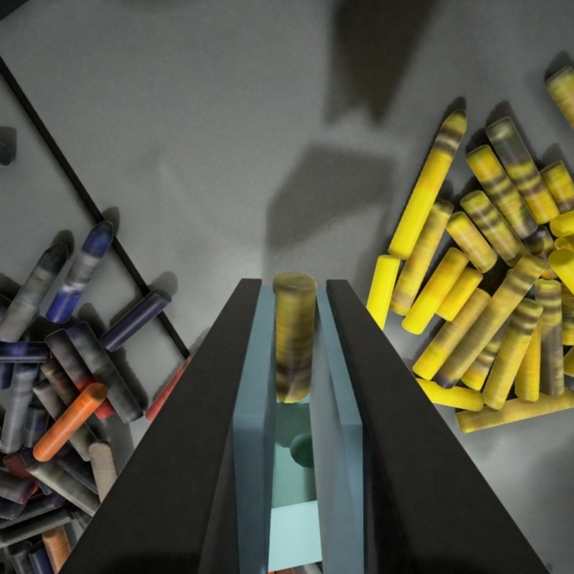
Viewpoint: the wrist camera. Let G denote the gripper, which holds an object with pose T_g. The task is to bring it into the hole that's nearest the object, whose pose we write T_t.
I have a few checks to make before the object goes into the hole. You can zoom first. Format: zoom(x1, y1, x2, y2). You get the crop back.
zoom(180, 200, 440, 460)
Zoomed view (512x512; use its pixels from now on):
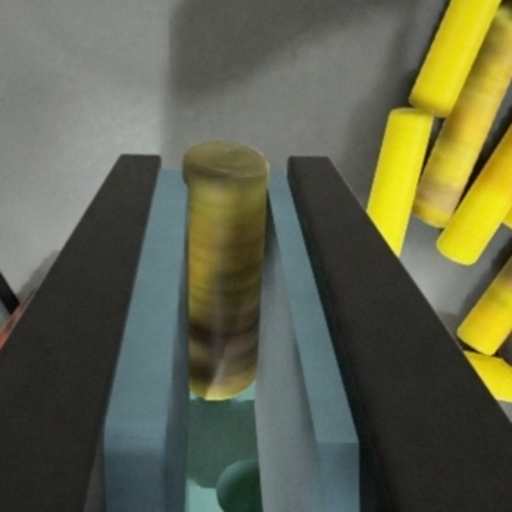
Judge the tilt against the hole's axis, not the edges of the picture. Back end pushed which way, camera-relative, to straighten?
Toward the camera.
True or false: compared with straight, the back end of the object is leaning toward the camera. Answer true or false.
false
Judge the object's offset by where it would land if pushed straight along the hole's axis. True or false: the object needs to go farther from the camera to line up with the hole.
True
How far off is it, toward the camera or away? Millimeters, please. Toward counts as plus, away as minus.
+0.7 mm
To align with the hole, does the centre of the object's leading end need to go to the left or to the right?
right
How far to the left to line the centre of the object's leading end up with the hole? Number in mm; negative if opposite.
-4.7
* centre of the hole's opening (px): [255, 491]
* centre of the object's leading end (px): [220, 382]
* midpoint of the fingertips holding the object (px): [222, 293]
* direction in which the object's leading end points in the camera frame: [-0.02, 0.91, 0.42]
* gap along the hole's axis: 19.0 mm
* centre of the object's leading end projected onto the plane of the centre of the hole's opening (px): [216, 493]
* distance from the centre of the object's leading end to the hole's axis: 4.7 mm
